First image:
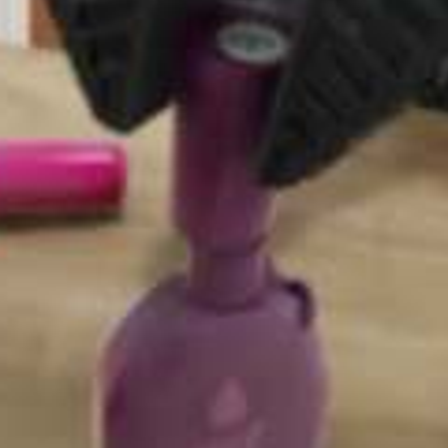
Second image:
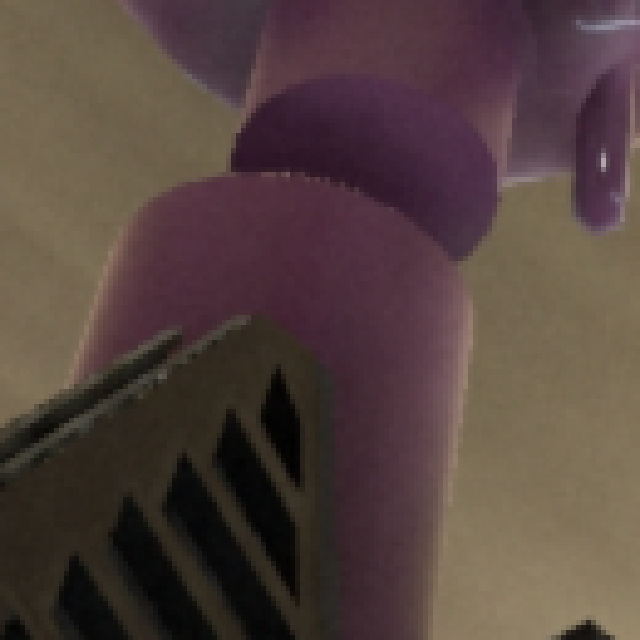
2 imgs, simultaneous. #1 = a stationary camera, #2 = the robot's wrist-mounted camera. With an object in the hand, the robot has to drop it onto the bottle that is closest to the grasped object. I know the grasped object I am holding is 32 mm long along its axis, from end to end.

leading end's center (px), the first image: (220, 213)
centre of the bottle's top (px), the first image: (227, 235)
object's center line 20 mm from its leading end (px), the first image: (237, 104)
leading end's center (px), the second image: (292, 287)
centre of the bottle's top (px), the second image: (364, 182)
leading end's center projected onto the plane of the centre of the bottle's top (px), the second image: (311, 200)
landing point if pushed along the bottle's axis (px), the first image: (218, 244)
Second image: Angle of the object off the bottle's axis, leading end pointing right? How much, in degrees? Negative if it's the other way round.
1
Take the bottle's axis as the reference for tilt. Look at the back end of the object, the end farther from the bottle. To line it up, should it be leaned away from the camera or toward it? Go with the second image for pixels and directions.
Toward it
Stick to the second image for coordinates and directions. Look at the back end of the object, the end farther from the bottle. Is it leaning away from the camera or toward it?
Away
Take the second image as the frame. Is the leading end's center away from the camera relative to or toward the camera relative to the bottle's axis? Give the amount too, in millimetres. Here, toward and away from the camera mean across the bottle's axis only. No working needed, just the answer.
away, 2 mm
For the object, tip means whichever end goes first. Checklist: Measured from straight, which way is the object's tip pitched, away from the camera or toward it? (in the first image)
The tip is pitched 8° away from the camera.
